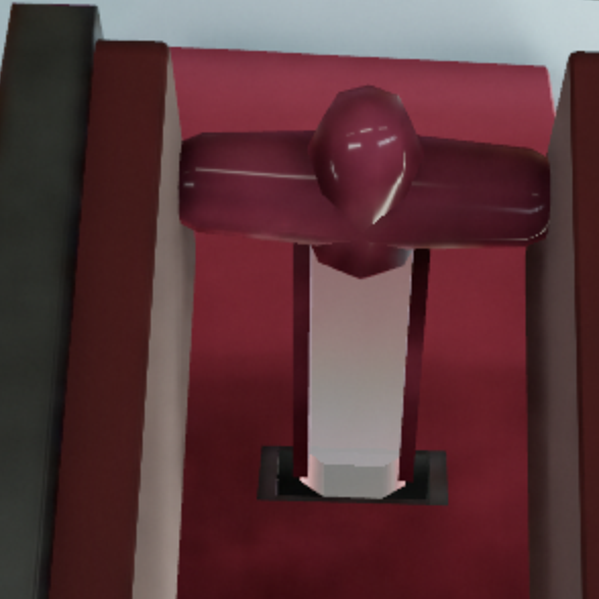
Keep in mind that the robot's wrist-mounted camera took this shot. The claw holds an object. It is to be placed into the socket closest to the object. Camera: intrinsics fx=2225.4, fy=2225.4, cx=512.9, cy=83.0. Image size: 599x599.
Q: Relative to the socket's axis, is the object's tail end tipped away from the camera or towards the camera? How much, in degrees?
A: Towards, 25°
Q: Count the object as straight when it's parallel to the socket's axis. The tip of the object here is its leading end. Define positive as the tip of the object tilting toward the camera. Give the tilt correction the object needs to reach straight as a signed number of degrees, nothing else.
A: 25
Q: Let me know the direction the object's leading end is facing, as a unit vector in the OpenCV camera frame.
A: [-0.07, 0.66, 0.75]
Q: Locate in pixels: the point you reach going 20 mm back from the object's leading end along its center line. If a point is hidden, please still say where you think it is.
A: [361, 261]
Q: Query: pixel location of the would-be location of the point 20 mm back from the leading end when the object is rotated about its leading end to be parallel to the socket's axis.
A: [368, 151]
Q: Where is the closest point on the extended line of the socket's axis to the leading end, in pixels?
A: [354, 448]
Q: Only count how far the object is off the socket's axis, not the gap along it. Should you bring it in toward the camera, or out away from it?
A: Out away from it
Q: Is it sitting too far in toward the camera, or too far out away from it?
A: Too far in toward the camera
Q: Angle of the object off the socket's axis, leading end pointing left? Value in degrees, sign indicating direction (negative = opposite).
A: 0
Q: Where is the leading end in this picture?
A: [353, 481]
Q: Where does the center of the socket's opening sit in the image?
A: [353, 475]
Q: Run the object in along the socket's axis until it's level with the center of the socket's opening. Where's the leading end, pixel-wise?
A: [352, 508]
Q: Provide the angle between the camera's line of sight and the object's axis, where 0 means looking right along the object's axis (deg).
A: 31°
